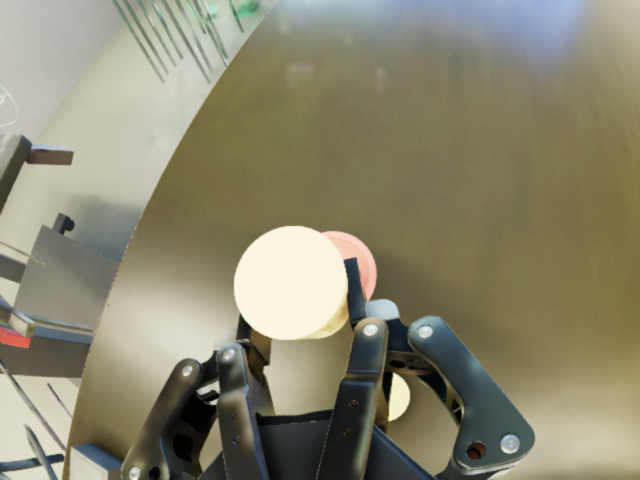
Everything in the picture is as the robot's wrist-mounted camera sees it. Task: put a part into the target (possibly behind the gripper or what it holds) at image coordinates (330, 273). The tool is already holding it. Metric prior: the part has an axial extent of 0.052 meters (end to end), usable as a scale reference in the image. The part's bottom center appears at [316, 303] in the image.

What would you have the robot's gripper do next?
Swing the part's top 5° right, pivoting on its bottom. Move the part 6.1 mm right and 20.7 mm toward the top of the picture. Then push it straight in.
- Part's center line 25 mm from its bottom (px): [304, 294]
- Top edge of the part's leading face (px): [317, 269]
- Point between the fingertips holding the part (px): [305, 280]
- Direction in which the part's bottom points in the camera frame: [0.21, 0.35, 0.91]

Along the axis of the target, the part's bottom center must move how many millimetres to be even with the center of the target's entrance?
Can't tell exactly when looking along the axis: roughly 7 to 28 mm. A look from the side would settle it.
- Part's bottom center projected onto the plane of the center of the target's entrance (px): [320, 307]
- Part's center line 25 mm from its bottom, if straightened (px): [308, 295]
